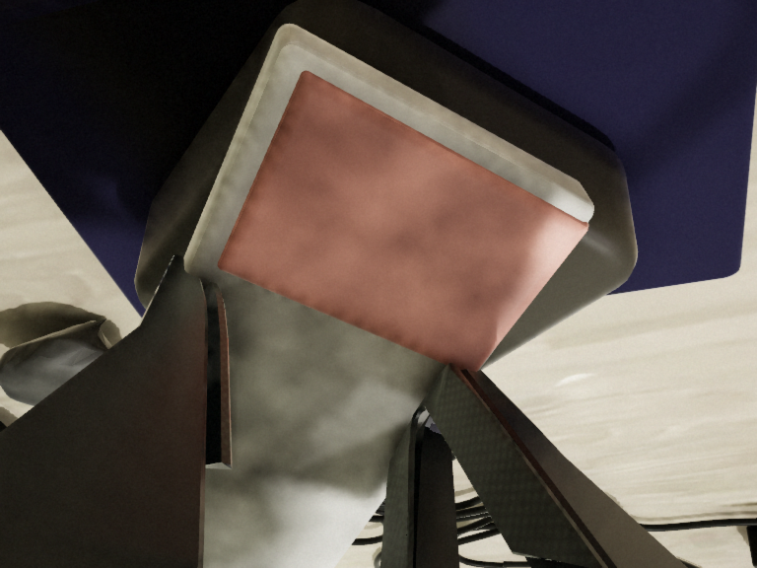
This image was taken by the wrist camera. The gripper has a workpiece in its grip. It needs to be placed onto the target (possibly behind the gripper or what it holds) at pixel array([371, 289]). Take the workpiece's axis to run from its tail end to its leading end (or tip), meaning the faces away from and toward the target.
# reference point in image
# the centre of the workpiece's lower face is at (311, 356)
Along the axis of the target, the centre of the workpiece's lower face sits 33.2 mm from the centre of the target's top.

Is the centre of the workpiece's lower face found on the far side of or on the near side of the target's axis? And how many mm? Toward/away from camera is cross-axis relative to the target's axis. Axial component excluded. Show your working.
Leading end at (311, 356), target at (371, 289)
Gap along the axis ≈ 33.2 mm
Pushed straight on, it lands at (330, 200)
Its miss has a component of 84.0 px to the near side
Scale that way ≈ 3.05 px/mm
Offset = 84.0 / 3.05 = 27.5 mm
Answer: 27.5 mm to the near side

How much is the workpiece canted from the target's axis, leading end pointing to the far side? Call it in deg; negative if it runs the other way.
23

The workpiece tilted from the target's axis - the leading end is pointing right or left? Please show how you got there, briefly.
Leading end at (311, 356)
10 mm back along its center line: (313, 395)
If it were straight, that would be at (304, 411)
The difference has a component of 8.1 px right
At about 6.43 px/mm, that's 8.1 / 6.43 = 1.3 mm
Its tail end leans asin(1.3 / 10) = 7° that way, so its leading end points left
Answer: left
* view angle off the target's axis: 56°
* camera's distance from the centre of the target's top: 19.0 cm
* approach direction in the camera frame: [0.06, -0.82, 0.57]
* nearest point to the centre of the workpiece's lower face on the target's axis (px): (359, 434)
